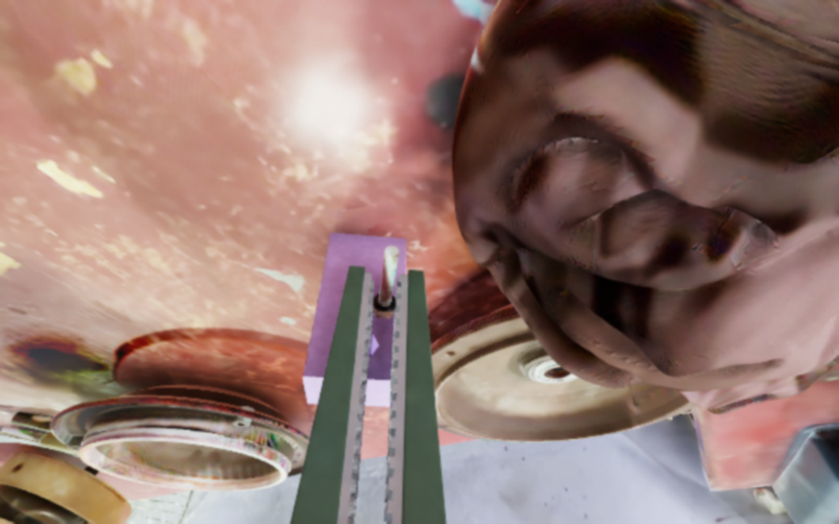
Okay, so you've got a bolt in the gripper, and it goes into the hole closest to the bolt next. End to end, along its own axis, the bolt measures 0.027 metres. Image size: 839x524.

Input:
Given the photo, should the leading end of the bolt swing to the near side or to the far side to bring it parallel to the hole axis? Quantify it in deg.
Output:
Far side, 4°
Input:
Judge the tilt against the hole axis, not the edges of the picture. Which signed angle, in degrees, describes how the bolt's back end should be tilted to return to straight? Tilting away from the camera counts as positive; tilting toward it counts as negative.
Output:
-4°
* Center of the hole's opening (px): (364, 344)
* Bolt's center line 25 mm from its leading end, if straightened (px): (389, 259)
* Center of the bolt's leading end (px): (383, 309)
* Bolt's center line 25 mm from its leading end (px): (388, 255)
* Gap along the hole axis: 19.4 mm
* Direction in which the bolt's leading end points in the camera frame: [-0.12, 0.71, 0.70]
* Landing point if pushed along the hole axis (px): (380, 339)
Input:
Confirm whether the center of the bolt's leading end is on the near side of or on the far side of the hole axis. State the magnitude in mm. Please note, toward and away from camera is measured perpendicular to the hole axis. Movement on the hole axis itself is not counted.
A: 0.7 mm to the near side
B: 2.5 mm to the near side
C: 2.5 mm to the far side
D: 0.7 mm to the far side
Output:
C
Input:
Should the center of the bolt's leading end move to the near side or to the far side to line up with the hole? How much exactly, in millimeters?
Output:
Near side, 2.5 mm
